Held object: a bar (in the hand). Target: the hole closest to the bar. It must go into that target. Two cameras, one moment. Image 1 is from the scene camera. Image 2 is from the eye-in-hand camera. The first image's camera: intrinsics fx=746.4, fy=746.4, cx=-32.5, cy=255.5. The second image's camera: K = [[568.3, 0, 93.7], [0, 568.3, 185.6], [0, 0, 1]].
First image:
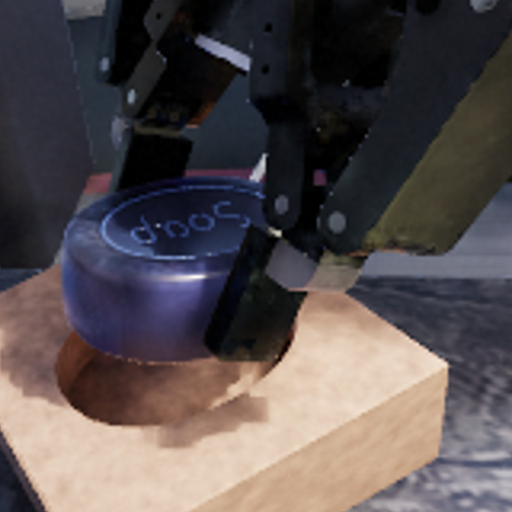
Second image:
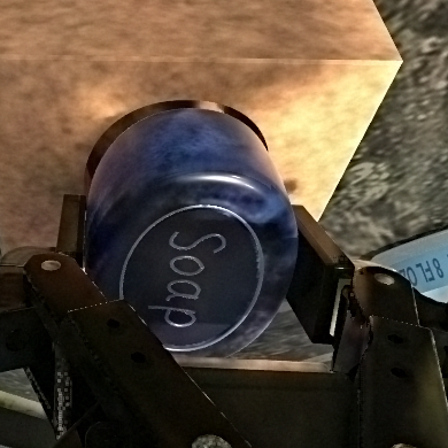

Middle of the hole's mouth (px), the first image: (172, 341)
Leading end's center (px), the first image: (180, 302)
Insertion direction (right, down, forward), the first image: [0.29, 0.76, 0.58]
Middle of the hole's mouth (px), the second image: (173, 189)
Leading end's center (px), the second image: (177, 213)
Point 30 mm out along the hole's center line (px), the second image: (180, 271)
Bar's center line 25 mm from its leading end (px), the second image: (188, 274)
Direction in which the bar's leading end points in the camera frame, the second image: [0.00, -0.60, 0.80]
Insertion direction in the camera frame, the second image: [0.02, -0.78, 0.63]
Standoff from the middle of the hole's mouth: 14 mm
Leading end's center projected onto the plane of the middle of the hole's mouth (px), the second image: (174, 179)
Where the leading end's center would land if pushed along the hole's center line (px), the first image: (186, 333)
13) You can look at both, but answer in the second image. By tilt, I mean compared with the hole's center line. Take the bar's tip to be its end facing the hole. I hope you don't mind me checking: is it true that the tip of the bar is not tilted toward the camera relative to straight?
Yes
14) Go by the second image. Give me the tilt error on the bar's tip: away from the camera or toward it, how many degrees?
Away from the camera, 14°
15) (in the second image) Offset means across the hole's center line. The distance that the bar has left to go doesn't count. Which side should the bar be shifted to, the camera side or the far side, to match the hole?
The far side, 5 mm.
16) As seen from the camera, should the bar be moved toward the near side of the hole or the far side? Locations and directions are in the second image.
far
